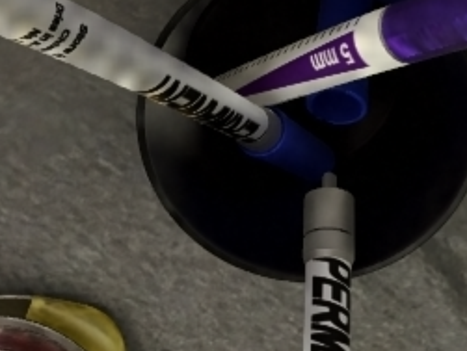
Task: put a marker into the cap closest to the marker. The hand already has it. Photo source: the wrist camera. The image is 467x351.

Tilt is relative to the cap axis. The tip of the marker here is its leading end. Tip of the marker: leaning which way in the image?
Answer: Left
